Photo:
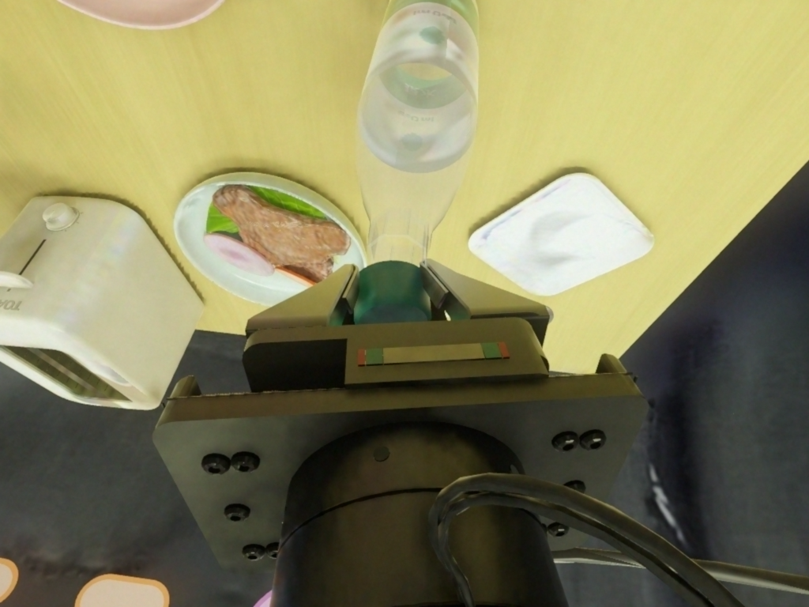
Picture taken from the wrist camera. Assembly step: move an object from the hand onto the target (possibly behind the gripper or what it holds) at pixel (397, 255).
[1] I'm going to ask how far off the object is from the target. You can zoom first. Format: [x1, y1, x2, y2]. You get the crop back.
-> [340, 210, 470, 340]
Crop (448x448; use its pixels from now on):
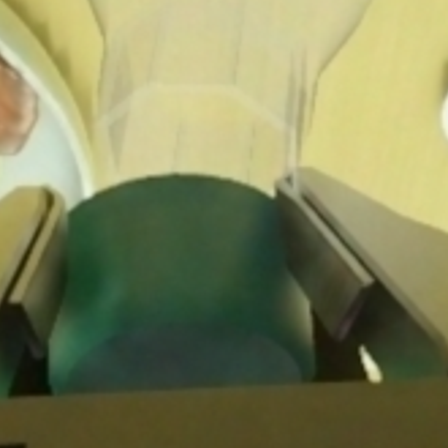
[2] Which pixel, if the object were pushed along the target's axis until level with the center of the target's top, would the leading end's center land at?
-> [185, 211]
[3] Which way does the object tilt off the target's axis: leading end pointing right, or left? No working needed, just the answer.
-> left
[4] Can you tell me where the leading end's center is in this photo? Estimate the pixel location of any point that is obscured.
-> [177, 261]
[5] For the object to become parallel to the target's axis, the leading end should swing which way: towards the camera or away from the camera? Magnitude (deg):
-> 2.0° towards
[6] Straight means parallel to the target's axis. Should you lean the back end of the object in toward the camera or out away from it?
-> away
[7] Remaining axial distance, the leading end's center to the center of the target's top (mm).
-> 7.8 mm
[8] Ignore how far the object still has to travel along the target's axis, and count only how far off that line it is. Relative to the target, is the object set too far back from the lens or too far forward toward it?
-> Too far back from the lens, 10.8 mm.
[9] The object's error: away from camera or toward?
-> Away from the camera.
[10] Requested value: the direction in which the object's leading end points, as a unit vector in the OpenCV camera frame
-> [-0.05, -0.81, 0.59]
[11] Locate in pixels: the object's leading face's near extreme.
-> [189, 172]
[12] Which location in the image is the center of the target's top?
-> [198, 154]
